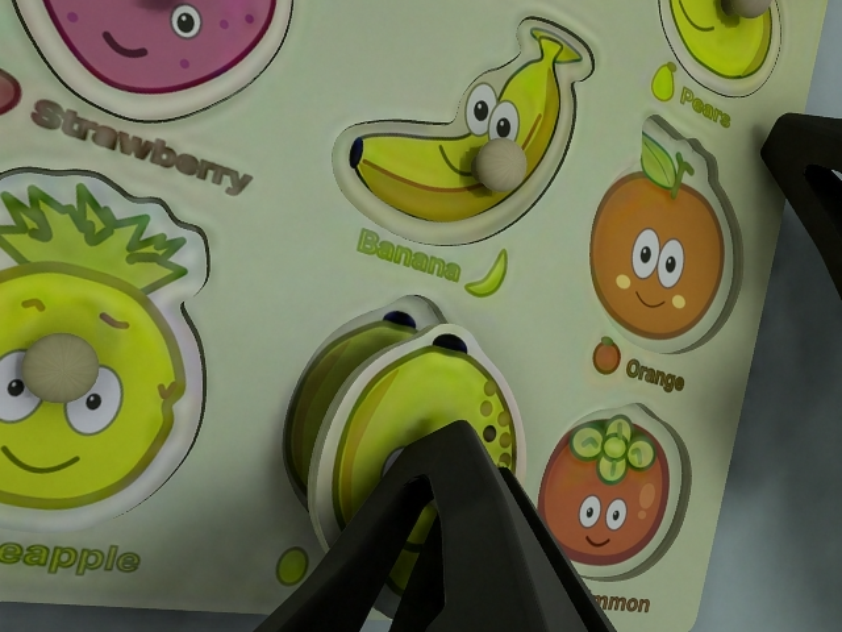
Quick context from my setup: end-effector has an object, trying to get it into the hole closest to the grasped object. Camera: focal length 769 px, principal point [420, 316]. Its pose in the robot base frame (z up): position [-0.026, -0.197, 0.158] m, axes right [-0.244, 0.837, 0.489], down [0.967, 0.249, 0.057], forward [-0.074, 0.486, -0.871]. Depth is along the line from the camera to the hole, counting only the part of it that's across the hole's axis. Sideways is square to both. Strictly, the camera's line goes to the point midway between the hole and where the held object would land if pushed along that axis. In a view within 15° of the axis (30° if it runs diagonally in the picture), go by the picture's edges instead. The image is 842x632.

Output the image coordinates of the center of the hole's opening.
[391, 426]

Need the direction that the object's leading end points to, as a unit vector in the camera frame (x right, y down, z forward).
[-0.55, 0.02, 0.84]

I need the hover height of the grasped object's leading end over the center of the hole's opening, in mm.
19.0 mm

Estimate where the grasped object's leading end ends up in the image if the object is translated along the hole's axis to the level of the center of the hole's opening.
[378, 449]

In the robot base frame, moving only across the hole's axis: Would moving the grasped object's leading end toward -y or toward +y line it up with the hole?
+y

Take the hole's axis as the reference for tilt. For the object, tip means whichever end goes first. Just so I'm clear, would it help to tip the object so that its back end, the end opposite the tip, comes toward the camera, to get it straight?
Yes

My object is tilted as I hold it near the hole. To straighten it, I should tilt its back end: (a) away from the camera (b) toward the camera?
b

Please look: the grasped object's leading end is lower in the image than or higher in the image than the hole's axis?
Lower

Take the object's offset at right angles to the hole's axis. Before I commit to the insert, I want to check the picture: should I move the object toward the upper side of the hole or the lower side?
Move it toward the upper side in the picture.

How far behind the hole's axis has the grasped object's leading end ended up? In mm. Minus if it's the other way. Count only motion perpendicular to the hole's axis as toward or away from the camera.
-0.6

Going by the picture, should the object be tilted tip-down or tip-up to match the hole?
tip-up

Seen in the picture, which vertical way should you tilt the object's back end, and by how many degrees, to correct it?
Down, 5°

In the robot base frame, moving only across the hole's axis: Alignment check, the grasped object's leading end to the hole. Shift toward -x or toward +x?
-x

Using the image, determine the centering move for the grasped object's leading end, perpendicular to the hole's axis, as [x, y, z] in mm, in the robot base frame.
[-5.5, 1.6, 0.0]

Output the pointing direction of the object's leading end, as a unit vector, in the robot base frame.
[0.09, -0.05, -1.00]

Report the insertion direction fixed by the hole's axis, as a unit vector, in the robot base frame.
[0.00, 0.00, -1.00]

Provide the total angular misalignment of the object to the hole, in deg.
6°
